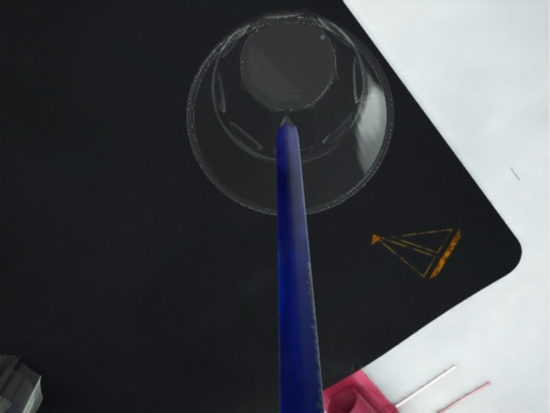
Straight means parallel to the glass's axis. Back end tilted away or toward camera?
away

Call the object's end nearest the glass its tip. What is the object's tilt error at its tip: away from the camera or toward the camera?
The tip is off by 5.4° toward the camera.

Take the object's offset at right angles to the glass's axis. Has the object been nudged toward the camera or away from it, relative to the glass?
Toward it

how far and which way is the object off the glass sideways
1 mm left

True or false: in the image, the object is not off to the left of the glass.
False

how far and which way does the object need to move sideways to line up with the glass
1 mm right
